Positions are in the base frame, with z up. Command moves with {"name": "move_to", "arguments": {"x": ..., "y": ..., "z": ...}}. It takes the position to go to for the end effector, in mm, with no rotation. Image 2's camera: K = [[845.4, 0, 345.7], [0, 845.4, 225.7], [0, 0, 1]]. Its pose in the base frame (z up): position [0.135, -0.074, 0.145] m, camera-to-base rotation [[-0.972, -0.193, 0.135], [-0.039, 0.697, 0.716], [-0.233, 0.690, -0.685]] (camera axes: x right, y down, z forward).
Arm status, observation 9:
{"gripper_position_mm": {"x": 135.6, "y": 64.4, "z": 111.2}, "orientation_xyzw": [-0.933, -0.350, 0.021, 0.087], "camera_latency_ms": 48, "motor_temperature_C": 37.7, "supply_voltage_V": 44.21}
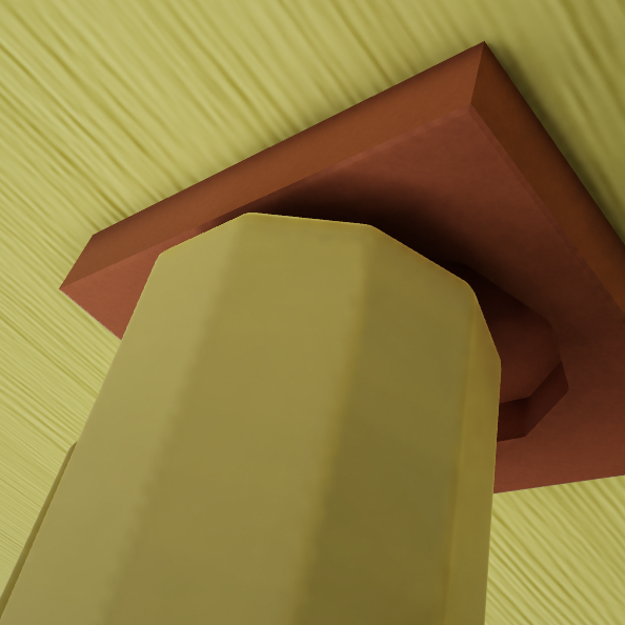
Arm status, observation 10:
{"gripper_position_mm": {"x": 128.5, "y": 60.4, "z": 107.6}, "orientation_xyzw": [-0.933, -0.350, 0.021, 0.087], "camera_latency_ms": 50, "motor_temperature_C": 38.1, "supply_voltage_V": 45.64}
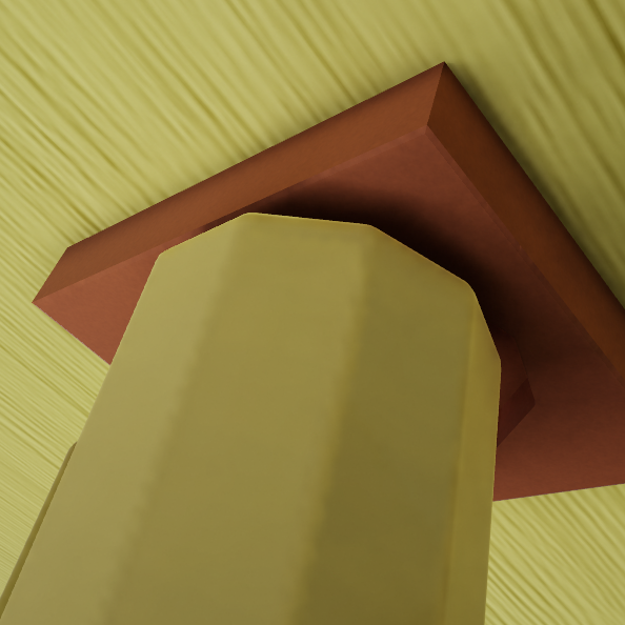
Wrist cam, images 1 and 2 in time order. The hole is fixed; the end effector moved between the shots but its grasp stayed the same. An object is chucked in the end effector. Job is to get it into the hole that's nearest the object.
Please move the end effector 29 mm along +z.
{"name": "move_to", "arguments": {"x": 128.5, "y": 60.4, "z": 136.6}}
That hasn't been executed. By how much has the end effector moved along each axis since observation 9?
{"x": -7.1, "y": -4.0, "z": -3.6}
